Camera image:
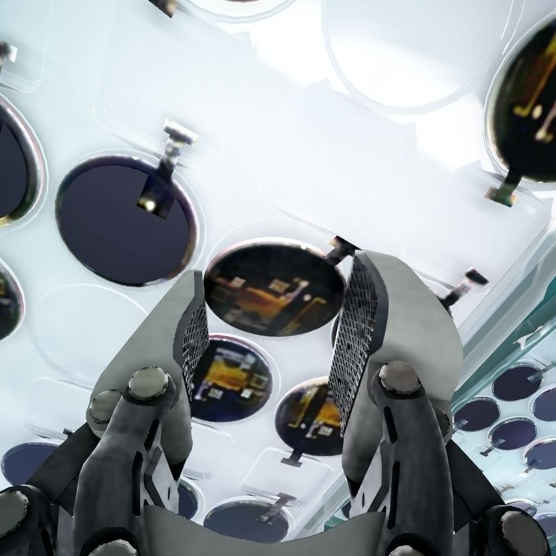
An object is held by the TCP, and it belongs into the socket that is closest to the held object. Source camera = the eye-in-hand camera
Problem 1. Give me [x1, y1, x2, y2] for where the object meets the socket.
[150, 120, 450, 420]
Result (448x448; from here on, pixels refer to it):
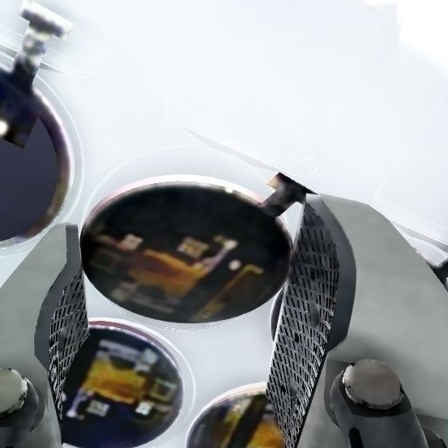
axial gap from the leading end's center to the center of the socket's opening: 9.1 mm
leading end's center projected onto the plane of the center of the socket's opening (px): (186, 232)
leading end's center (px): (186, 252)
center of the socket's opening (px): (185, 243)
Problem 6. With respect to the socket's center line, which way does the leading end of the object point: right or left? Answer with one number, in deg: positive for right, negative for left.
1
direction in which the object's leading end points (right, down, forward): [0.04, -0.73, 0.68]
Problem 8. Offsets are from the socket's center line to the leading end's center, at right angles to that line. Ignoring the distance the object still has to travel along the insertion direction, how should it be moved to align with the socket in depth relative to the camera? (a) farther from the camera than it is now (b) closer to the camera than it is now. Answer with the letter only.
a
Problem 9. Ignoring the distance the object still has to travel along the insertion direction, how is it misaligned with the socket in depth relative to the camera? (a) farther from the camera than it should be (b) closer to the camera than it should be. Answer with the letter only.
b
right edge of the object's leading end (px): (291, 256)
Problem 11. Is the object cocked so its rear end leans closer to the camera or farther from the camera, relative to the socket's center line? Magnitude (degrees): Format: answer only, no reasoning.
18° farther
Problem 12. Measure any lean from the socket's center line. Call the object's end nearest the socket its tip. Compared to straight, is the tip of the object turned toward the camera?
Yes
